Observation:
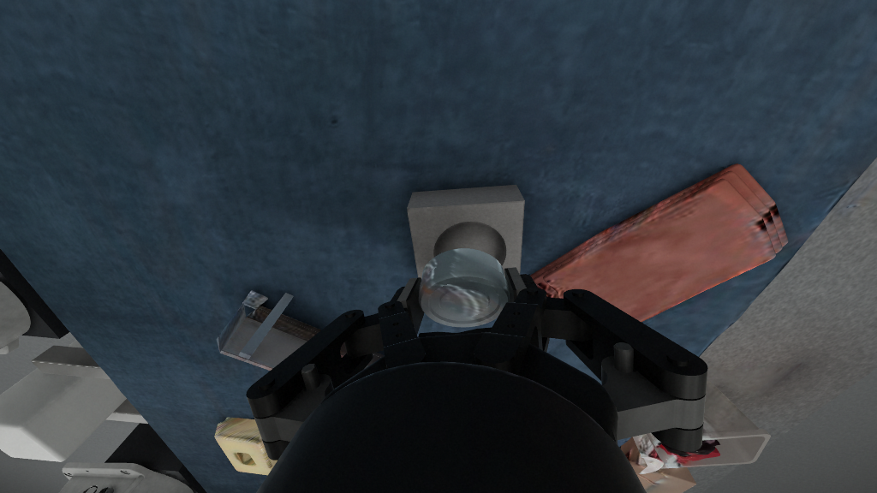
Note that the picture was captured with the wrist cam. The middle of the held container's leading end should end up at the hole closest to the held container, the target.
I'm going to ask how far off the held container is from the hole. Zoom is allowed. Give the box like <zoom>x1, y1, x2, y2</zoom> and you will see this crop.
<zoom>390, 170, 570, 350</zoom>
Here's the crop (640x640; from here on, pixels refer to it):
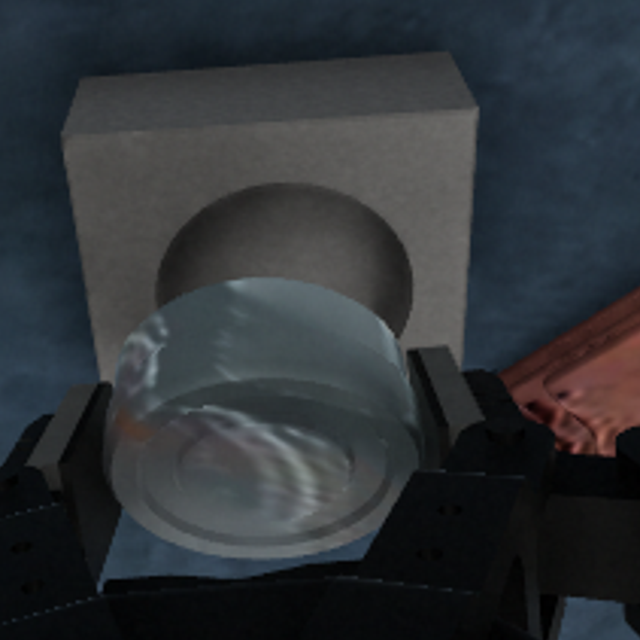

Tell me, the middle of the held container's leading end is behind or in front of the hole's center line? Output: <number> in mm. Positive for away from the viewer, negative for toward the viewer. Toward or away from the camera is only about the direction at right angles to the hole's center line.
-6.2

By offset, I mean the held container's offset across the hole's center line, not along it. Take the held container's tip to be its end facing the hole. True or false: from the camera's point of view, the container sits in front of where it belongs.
True

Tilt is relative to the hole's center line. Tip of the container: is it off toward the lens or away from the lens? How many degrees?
Toward the lens, 12°

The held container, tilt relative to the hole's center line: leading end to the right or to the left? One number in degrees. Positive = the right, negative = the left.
-1
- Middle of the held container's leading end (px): (258, 374)
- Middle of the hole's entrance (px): (283, 298)
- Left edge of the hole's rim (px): (156, 305)
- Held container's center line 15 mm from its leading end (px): (261, 443)
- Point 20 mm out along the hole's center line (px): (287, 354)
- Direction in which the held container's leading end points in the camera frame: [0.02, -0.69, 0.72]
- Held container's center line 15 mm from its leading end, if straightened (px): (260, 429)
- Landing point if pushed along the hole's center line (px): (254, 274)
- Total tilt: 13°
